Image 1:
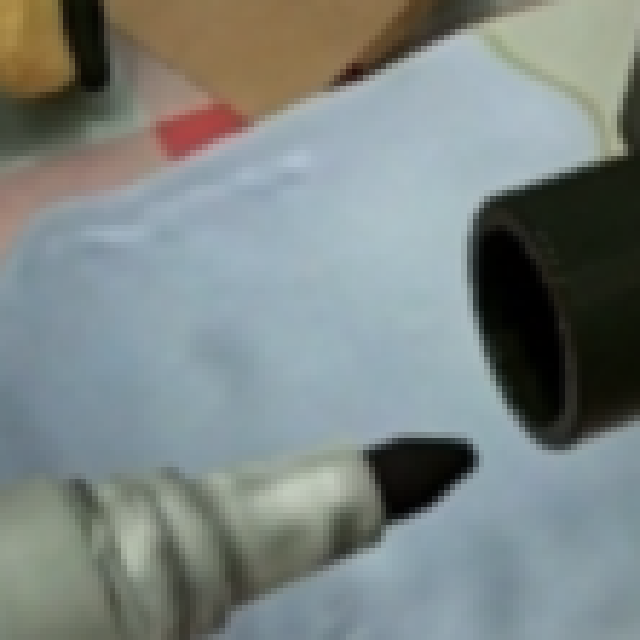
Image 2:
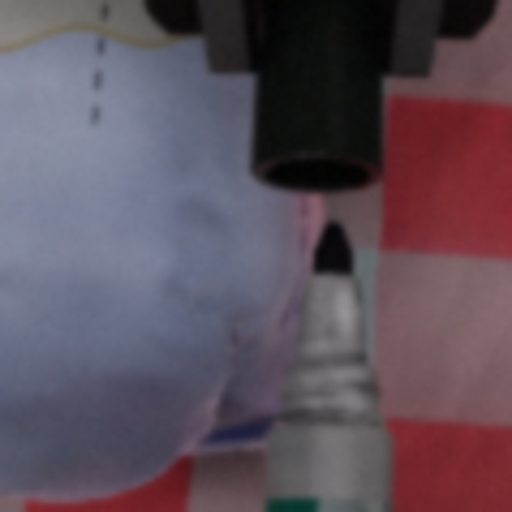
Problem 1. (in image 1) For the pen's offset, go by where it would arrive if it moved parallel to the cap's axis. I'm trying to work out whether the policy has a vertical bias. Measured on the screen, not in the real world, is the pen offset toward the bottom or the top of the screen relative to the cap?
Bottom
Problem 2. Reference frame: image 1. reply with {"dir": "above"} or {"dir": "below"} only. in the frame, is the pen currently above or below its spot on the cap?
{"dir": "below"}
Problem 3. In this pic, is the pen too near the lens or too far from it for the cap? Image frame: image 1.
Too far
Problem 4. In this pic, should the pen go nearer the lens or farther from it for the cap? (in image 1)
Nearer
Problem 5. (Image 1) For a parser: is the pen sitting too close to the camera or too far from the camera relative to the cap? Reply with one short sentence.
It is too far from the camera.
